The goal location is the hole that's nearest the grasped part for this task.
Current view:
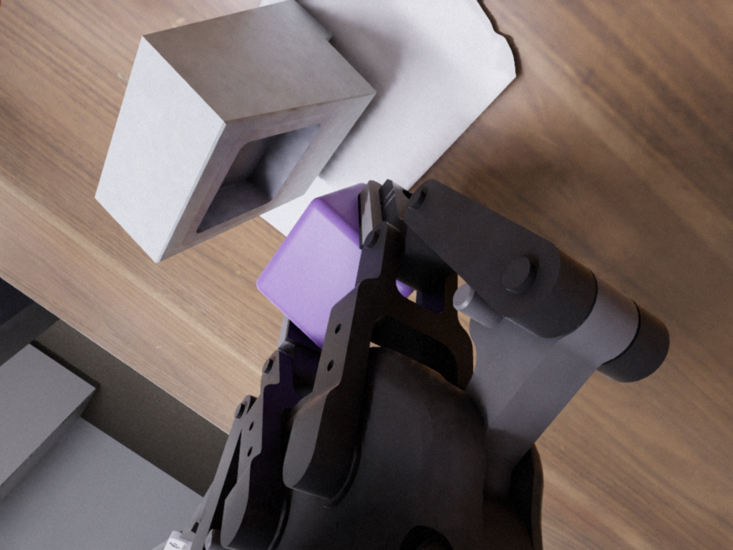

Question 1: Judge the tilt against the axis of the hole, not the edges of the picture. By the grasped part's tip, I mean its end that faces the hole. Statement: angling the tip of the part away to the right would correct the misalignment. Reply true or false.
true
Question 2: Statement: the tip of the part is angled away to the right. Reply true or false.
false
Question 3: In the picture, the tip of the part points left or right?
left
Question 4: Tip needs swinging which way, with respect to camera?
Toward the camera.
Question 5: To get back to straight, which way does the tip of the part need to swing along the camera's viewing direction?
Toward the camera
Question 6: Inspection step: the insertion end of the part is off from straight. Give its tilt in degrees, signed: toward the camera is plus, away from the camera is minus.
-2.1°
